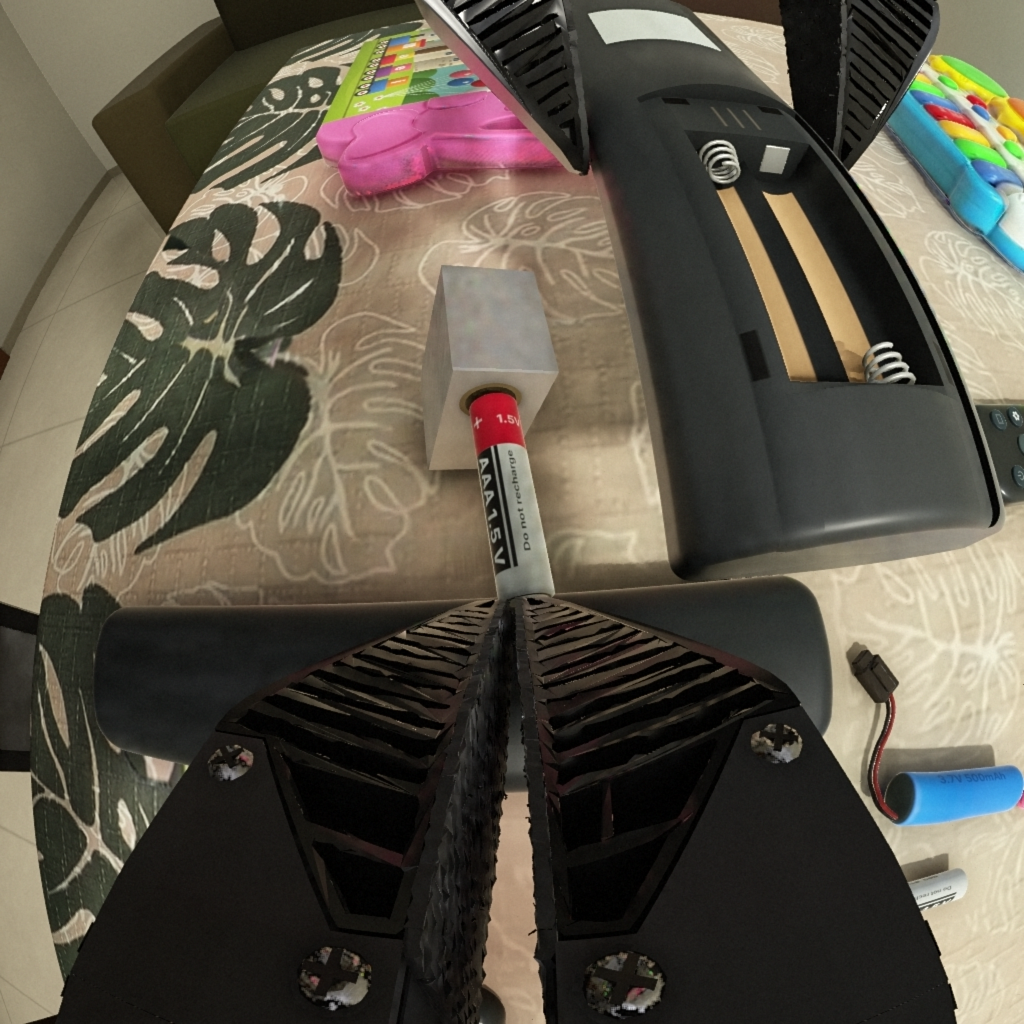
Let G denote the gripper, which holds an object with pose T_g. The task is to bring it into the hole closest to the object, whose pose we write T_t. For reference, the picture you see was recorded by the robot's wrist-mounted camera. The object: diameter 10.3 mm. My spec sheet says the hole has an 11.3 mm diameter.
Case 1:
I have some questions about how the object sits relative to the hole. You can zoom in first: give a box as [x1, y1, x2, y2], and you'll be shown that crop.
[330, 260, 600, 530]
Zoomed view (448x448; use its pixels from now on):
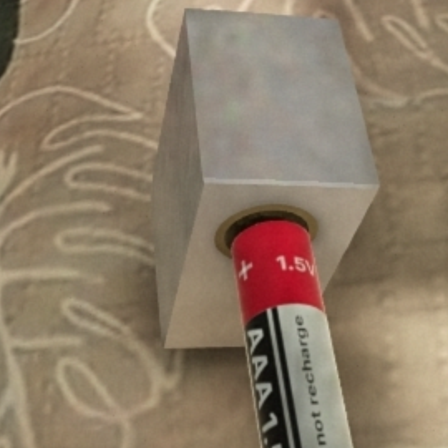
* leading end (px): (269, 235)
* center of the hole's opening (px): (266, 234)
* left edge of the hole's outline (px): (224, 241)
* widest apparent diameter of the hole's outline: 85 px
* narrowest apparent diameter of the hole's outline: 46 px
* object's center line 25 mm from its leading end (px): (299, 406)
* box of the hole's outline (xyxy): [224, 210, 308, 257]
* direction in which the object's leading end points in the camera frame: [-0.16, -0.90, 0.41]
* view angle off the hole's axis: 57°
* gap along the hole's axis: 1.8 mm
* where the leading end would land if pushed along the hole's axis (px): (267, 224)
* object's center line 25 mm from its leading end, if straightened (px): (296, 412)
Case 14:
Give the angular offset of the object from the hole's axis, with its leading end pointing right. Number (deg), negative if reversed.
-1
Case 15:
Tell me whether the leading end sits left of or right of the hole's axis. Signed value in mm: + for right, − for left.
0.3
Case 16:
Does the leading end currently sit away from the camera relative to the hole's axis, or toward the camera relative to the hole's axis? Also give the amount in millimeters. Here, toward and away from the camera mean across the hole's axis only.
toward, 2.5 mm
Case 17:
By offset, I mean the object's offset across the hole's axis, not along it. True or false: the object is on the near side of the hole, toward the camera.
True
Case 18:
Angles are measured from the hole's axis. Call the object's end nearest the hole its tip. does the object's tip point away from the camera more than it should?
yes
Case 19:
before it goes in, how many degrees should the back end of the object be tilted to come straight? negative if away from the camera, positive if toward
-4°
